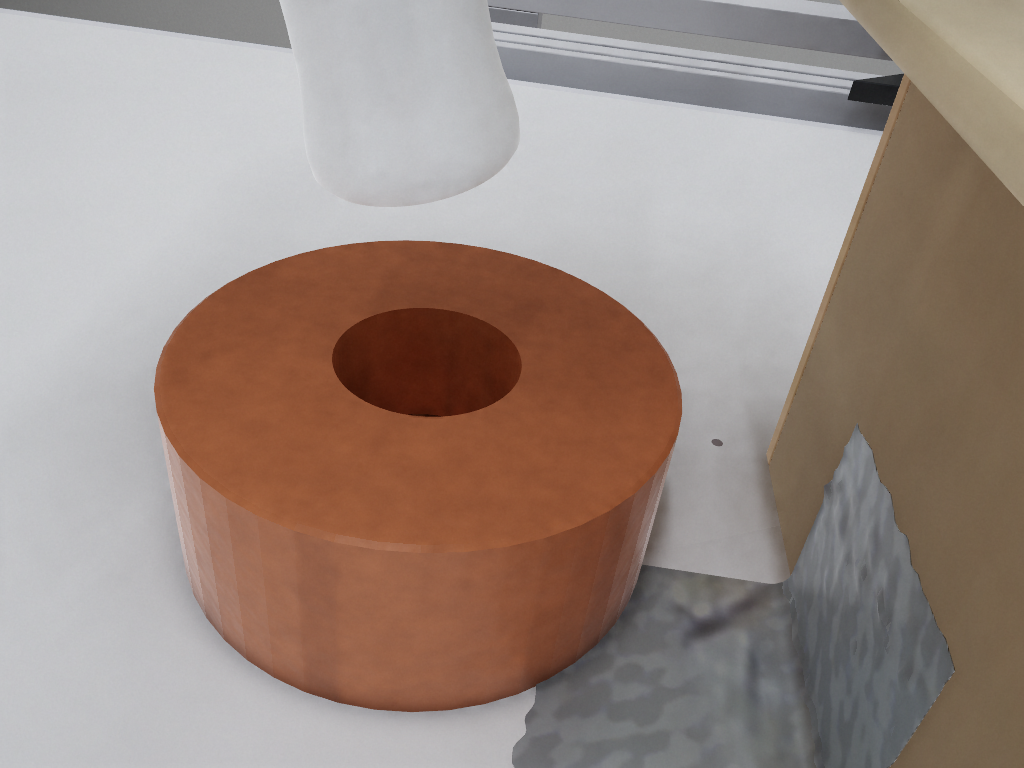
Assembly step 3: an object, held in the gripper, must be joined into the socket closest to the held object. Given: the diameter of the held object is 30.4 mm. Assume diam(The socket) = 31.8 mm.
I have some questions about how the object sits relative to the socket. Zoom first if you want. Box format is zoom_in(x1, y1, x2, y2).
zoom_in(80, 0, 700, 620)
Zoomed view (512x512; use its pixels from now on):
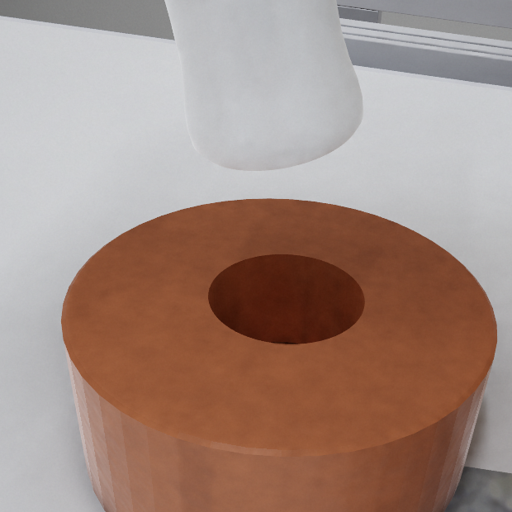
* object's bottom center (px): (278, 129)
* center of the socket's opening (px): (287, 295)
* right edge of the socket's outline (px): (364, 299)
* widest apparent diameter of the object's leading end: 173 px
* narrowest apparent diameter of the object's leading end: 80 px
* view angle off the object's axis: 64°
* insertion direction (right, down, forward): [-0.10, 0.80, 0.59]
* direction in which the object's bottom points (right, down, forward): [0.12, 0.73, 0.67]
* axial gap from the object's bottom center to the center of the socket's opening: 35.3 mm
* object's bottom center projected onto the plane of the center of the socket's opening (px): (272, 294)
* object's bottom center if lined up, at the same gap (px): (296, 130)

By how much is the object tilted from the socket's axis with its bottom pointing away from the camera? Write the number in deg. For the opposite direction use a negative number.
+5

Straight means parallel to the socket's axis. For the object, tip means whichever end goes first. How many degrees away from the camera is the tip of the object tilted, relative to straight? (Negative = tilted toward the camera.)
5°

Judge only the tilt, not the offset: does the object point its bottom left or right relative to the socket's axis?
right

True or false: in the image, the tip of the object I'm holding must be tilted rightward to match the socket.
False

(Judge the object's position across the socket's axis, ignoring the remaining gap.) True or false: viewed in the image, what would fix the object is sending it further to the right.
True

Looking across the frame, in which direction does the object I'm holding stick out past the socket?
To the left.
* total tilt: 14°
